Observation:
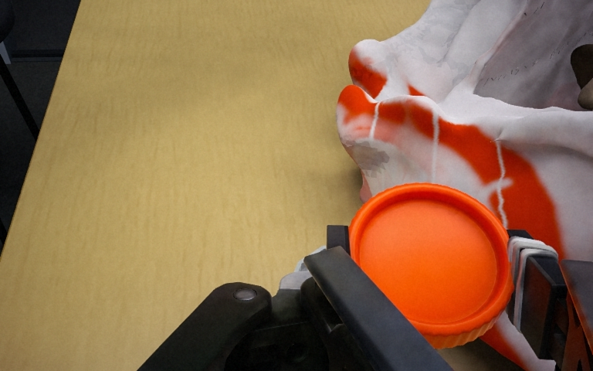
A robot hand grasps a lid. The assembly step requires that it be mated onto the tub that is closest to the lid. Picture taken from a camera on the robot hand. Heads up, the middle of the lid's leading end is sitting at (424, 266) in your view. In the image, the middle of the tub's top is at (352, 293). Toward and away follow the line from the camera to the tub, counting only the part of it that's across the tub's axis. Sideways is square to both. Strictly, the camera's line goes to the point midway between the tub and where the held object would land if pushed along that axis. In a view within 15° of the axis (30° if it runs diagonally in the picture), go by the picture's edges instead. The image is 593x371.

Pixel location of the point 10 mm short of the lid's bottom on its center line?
(430, 251)
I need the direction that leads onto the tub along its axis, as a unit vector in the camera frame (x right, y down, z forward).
[-0.06, 0.71, 0.71]
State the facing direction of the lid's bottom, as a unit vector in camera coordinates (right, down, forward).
[0.03, 0.56, 0.83]
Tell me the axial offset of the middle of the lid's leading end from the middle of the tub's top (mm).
23.2 mm
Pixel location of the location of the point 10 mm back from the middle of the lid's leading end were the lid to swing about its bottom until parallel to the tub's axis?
(432, 246)
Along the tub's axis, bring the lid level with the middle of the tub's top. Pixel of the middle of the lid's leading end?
(408, 307)
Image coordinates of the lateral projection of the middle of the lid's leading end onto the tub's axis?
(363, 252)
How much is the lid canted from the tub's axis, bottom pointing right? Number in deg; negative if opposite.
1
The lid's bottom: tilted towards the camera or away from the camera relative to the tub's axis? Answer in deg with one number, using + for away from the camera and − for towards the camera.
12
